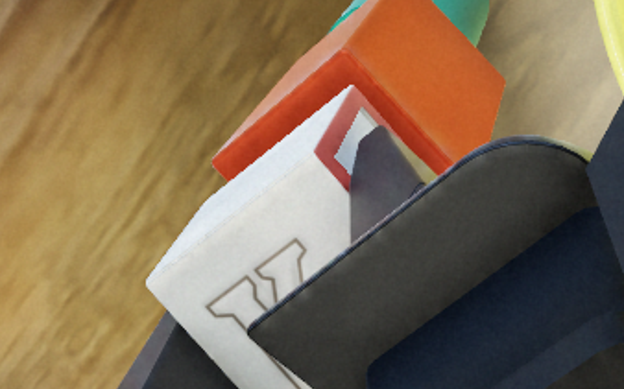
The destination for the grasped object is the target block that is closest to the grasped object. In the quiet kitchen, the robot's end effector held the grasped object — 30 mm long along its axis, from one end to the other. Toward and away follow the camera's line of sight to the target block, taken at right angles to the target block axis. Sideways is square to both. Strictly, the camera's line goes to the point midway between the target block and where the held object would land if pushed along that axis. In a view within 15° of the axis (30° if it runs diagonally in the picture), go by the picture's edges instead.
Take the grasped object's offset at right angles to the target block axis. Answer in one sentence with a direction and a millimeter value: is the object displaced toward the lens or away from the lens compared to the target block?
It is displaced 2.6 mm away from the lens.
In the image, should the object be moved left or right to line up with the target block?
Left
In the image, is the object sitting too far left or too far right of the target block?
Right
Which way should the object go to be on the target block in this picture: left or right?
left
